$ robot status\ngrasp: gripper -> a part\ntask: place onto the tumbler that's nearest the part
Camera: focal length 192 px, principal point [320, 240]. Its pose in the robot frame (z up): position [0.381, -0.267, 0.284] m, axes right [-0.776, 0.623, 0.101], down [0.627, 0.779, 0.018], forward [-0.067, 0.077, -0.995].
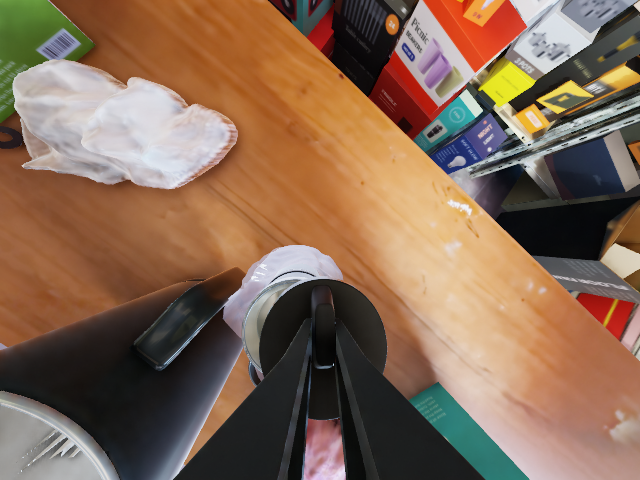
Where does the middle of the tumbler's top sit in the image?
[294, 331]
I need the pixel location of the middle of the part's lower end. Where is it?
[322, 336]
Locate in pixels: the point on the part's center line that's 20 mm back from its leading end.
[324, 346]
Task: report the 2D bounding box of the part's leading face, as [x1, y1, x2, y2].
[262, 276, 379, 404]
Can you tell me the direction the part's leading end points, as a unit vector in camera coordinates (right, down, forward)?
[-0.06, 0.23, 0.97]
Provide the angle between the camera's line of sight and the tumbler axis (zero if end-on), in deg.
26°
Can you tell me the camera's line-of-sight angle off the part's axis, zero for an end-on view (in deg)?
14°
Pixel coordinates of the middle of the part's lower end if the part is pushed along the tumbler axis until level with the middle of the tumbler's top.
[320, 329]
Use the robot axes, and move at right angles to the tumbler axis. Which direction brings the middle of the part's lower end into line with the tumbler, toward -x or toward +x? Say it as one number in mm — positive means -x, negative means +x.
-13.9
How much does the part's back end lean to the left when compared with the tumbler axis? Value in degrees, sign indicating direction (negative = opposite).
1
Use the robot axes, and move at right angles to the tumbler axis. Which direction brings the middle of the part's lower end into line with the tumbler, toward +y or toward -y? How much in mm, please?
-y, 10.6 mm
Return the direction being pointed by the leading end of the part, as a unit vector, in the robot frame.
[0.12, 0.22, -0.97]
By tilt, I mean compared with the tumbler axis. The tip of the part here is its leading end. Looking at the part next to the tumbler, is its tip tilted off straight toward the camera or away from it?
Its tip is tilted off away from the camera.
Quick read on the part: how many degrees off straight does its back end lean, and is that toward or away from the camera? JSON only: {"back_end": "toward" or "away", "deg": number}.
{"back_end": "toward", "deg": 14}
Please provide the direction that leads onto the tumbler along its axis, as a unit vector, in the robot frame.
[0.00, 0.00, -1.00]
